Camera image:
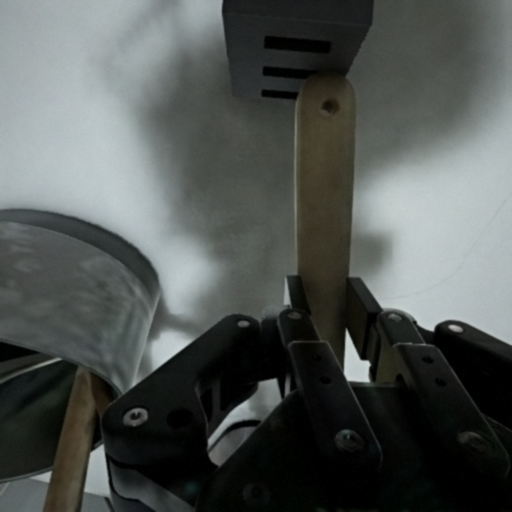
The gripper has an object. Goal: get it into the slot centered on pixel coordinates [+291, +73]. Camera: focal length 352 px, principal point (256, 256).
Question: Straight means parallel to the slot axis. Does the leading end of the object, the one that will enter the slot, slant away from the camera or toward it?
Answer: away
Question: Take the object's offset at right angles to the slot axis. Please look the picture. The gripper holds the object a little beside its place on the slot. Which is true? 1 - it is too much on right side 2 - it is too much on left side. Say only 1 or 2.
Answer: 1
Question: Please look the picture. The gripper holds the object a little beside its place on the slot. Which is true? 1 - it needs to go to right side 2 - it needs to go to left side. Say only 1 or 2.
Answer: 2
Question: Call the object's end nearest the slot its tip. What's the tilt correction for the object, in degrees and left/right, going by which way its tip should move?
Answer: 3° right
